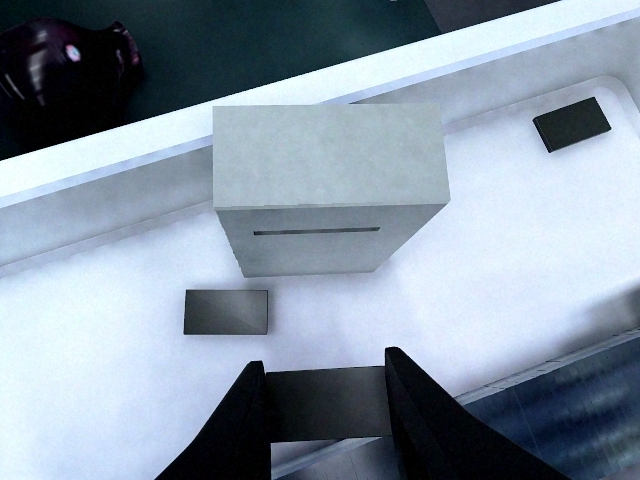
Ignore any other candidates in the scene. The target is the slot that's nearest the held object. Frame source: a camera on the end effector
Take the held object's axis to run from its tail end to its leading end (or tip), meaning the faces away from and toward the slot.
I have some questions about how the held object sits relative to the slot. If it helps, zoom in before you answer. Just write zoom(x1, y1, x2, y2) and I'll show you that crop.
zoom(130, 130, 430, 430)
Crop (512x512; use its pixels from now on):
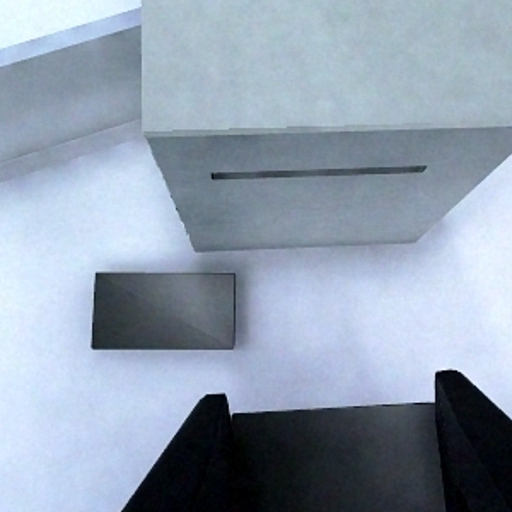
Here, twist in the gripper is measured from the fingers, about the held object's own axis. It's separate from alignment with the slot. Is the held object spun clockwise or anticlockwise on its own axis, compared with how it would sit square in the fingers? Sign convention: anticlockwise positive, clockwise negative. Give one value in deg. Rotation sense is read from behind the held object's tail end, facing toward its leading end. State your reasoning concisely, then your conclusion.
Across its leading end, its midline runs from (231, 413) to (439, 401)
Square in the fingers, that would run from (231, 413) to (438, 401)
So it's rolled about 1° anticlockwise
Answer: +1
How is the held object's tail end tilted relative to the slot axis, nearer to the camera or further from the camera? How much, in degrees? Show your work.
If it were straight, the held object would be seen about 91° from end-on
It's seen about 91° from end-on
Its tail end leans 91 - 91 = 0°
Answer: 0°
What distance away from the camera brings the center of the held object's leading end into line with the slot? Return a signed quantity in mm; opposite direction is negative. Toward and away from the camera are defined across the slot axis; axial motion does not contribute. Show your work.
Leading end at (335, 407), slot at (319, 172)
Gap along the axis ≈ 31.1 mm
Pushed straight in, it lands at (322, 183)
Its miss has a component of 10.4 px further from the camera
Scale that way ≈ 1.68 px/mm
Offset = 10.4 / 1.68 = 6.2 mm
Answer: -6.2
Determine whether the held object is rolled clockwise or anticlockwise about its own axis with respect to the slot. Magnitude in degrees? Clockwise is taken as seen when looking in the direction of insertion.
5° anticlockwise
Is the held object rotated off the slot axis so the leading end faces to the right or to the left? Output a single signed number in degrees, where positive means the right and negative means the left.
0
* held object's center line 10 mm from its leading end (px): (339, 485)
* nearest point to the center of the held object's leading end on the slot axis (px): (332, 408)
